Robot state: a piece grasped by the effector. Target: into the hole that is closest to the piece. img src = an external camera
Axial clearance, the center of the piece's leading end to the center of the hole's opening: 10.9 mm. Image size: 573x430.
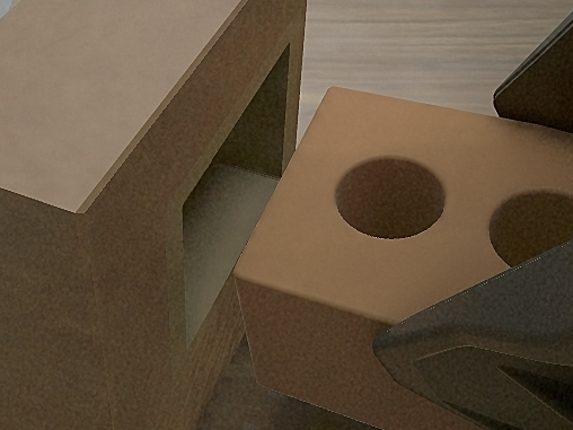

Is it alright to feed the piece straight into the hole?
Not yet. Tilt the piece's tail end 2° toward the bottom of the picture and 5° away from the viewer, pivoting on its leading end. Turn it 7° clockwise, as seen from its tail end. Shift the piece 5.0 mm toward the top of the picture and 10.1 mm toward the viewer. Then slide it straight in.
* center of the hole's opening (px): x=240, y=190
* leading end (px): x=292, y=231
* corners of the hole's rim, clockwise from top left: x=290, y=40, x=281, y=180, x=186, y=351, x=181, y=205
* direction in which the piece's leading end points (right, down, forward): [-0.88, -0.20, 0.44]
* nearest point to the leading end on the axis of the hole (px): x=289, y=206
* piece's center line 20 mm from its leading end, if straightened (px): x=384, y=261
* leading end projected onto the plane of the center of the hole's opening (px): x=245, y=217
